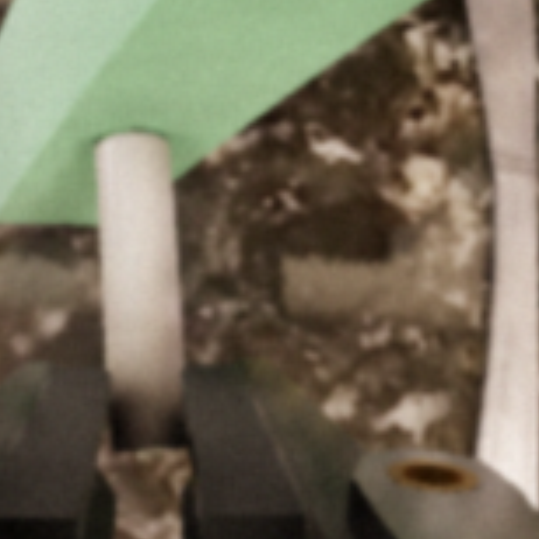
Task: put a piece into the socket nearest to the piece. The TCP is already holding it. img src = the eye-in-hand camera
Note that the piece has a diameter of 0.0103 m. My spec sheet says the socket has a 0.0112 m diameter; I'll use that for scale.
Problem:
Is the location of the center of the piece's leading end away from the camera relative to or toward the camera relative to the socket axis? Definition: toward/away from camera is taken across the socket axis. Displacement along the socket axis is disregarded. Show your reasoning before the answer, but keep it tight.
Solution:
Leading end at (132, 142), socket at (131, 142)
Gap along the axis ≈ 3.2 mm
Pushed straight in, it lands at (131, 122)
Its miss has a component of 19.7 px toward the camera
Scale that way ≈ 2.63 px/mm
Offset = 19.7 / 2.63 = 7.5 mm
=> Toward
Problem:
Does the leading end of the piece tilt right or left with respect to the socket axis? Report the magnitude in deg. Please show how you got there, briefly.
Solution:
Leading end at (132, 142)
30 mm back along its center line: (144, 350)
If it were straight, that would be at (145, 350)
The difference has a component of 0.7 px left
At about 7.48 px/mm, that's 0.7 / 7.48 = 0.1 mm
Its rear end leans asin(0.1 / 30) = 0° that way
=> 0 deg
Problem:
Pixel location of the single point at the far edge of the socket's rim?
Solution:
(132, 155)
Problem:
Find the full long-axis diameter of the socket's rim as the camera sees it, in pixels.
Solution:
75 px
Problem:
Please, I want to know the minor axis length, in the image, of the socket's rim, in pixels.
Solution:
28 px
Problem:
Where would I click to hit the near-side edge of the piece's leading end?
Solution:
(131, 128)
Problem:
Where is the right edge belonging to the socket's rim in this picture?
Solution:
(169, 140)
